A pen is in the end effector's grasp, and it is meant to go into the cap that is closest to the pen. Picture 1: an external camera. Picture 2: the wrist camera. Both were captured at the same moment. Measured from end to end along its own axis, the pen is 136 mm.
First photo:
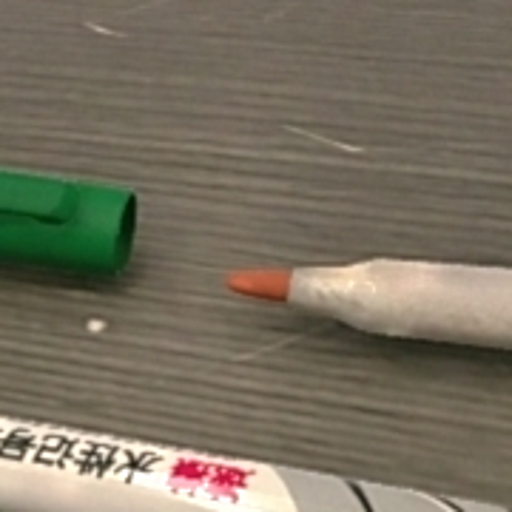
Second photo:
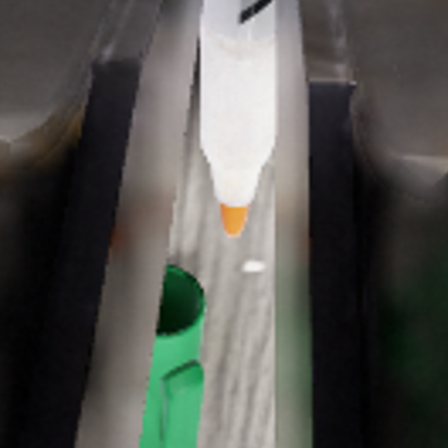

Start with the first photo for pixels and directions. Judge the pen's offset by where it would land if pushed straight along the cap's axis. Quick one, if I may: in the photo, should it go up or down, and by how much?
Up, 3.8 mm
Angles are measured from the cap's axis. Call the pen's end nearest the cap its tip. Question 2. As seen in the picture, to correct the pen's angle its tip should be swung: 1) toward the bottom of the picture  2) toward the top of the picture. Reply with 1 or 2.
2
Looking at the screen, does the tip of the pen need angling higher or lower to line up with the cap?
Higher
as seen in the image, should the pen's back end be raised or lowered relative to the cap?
it should be lowered.
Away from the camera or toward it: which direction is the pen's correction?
Away from the camera.
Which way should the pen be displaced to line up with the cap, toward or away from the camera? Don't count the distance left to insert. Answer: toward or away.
away
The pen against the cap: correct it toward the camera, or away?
away
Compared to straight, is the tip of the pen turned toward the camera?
Yes
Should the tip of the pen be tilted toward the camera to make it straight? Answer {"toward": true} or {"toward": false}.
{"toward": false}
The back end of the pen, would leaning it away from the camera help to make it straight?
No
